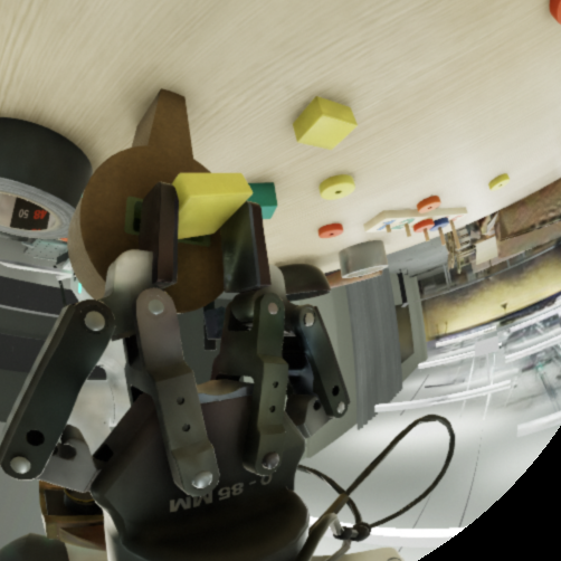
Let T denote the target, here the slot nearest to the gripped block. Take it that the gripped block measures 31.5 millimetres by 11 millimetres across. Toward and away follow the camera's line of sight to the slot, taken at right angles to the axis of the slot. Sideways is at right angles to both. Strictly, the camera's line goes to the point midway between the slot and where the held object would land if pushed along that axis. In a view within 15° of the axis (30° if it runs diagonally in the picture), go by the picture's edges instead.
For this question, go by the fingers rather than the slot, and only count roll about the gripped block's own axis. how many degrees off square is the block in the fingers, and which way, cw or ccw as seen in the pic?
18° ccw
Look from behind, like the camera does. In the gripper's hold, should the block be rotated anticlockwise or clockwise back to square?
It should be rotated clockwise by 18 degrees.
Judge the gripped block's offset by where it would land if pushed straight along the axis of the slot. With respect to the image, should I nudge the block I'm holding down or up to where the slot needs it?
up
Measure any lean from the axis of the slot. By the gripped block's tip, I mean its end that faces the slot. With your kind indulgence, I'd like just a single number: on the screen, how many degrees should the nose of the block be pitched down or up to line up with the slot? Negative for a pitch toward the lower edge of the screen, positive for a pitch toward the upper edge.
+11°
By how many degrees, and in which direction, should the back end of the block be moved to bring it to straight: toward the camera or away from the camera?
8°, toward the camera
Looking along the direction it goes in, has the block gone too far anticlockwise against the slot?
Yes
